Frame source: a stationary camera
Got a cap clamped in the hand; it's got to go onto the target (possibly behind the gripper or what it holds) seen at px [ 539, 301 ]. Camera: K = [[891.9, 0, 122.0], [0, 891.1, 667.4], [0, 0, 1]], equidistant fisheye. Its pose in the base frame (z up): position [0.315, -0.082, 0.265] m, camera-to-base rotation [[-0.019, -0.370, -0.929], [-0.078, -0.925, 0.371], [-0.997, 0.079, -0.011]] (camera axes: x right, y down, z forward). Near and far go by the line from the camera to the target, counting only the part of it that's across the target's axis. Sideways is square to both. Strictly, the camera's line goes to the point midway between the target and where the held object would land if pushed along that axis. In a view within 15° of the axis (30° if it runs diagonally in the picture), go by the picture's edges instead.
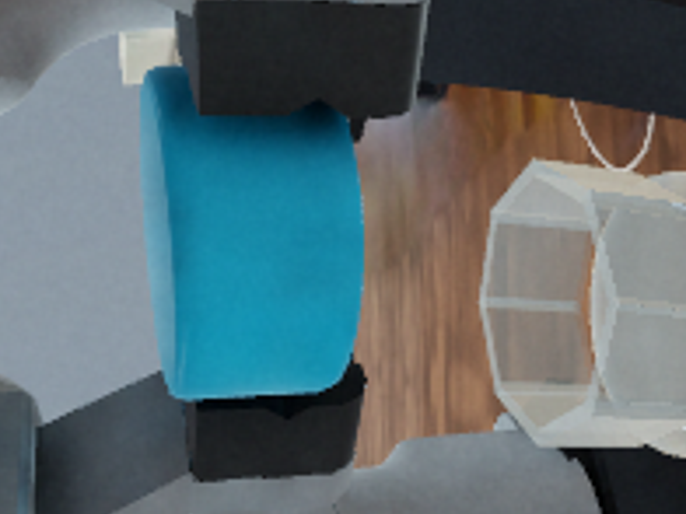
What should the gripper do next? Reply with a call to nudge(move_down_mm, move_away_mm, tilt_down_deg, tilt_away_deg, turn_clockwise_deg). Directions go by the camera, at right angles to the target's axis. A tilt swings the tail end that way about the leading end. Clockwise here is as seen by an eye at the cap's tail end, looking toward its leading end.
nudge(6.1, -9.9, -1, 0, 0)

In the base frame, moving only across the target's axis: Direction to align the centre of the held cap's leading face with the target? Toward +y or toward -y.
-y

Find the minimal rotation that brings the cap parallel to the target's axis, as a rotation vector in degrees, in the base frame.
[0, 1, 0]

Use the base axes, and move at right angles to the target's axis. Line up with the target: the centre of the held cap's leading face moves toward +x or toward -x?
+x

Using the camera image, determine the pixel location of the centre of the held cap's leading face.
(318, 227)

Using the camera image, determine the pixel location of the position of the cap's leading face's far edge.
(282, 232)

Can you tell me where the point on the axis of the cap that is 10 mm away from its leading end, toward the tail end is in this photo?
(210, 230)

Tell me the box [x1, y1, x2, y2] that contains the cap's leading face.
[281, 64, 370, 391]

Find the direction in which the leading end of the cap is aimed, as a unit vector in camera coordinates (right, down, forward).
[1.00, -0.09, 0.00]

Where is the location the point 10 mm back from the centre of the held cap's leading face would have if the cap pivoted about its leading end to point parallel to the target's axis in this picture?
(210, 228)

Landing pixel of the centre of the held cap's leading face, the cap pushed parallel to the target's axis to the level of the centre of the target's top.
(491, 233)

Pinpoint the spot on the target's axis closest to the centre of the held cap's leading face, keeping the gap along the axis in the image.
(351, 296)
